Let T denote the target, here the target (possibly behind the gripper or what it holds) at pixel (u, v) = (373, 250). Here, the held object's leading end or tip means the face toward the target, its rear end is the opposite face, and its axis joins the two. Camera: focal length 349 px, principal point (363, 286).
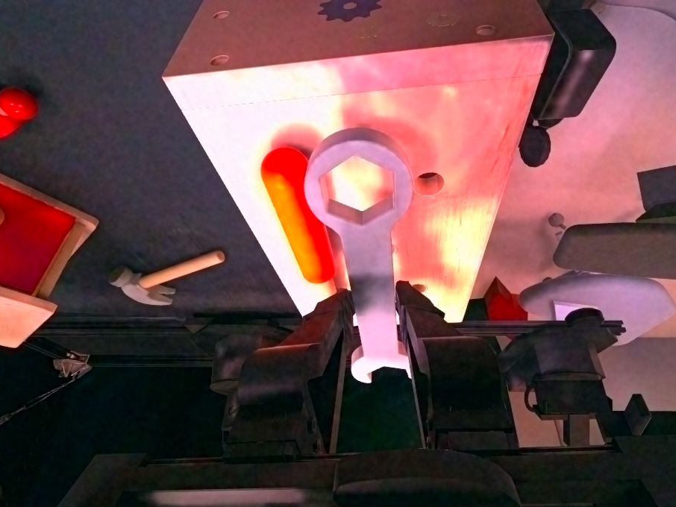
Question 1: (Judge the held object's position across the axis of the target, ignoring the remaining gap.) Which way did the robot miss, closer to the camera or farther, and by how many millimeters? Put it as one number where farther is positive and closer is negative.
-11 mm
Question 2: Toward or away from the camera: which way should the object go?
Away from the camera
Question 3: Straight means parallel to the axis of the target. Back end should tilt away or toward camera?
away
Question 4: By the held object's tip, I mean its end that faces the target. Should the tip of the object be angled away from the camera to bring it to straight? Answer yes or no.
no
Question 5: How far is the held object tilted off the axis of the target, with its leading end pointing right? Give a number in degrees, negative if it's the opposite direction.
0
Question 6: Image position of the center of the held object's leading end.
(372, 291)
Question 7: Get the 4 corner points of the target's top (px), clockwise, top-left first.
(158, 76), (557, 32), (463, 322), (307, 327)
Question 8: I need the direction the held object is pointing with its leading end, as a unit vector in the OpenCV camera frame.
[0.01, -0.75, 0.66]
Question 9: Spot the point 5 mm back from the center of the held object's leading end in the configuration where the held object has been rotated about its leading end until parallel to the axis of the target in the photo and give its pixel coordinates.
(372, 300)
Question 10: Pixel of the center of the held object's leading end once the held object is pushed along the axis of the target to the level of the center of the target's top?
(372, 237)
